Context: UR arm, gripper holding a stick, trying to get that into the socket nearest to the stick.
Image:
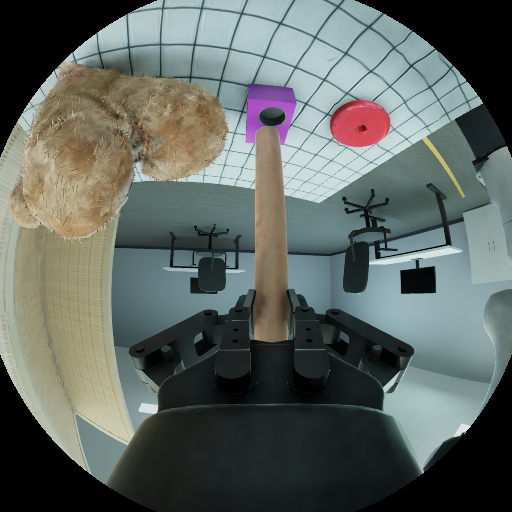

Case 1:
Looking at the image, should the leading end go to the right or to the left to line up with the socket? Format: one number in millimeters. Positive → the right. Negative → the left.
7.2

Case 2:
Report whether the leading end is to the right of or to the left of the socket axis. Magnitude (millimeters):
left, 7.2 mm

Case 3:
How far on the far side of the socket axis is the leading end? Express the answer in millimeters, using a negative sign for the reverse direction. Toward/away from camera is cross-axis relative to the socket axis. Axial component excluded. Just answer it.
7.3

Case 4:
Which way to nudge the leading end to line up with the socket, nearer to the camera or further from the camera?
nearer

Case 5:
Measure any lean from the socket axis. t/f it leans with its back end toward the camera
true

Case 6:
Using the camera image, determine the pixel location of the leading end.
(267, 134)

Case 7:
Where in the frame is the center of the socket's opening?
(272, 117)

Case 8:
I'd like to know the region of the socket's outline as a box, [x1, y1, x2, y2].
[259, 107, 285, 125]

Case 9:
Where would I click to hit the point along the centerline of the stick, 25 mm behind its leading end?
(268, 148)

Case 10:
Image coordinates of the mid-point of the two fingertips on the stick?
(271, 303)

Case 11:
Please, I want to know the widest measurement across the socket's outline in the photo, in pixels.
26 px

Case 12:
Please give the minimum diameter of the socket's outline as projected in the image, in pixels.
18 px

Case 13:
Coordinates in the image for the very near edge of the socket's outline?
(271, 107)

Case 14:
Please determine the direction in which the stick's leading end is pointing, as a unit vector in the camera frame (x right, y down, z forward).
[0.00, -0.98, 0.19]

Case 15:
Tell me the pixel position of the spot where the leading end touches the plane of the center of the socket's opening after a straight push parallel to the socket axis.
(266, 121)

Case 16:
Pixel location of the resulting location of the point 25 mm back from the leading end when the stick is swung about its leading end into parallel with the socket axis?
(268, 149)

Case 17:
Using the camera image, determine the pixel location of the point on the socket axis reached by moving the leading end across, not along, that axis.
(273, 129)
